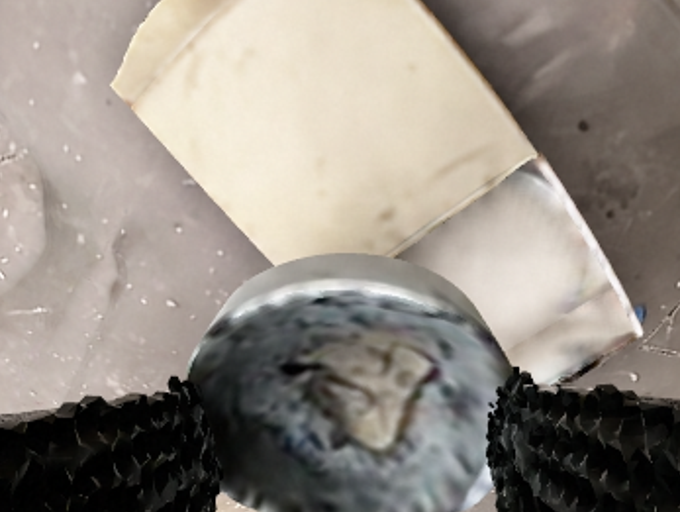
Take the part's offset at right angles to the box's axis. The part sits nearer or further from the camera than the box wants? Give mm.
Nearer, 13 mm.
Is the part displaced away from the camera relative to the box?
No
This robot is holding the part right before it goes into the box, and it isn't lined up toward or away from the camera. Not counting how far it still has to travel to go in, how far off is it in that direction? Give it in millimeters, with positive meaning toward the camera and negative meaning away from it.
+13 mm
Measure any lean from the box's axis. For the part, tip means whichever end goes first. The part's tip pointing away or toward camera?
away
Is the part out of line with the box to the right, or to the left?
left
